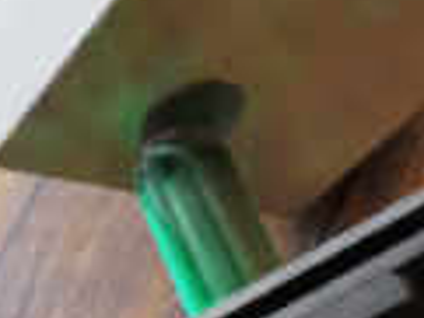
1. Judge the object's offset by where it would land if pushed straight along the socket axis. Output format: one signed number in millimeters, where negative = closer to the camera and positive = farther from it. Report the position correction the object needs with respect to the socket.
2.0
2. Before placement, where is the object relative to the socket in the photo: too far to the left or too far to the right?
It's too far to the left.
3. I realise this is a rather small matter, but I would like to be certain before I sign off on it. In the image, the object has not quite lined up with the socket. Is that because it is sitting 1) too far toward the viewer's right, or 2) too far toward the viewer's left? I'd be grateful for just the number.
2
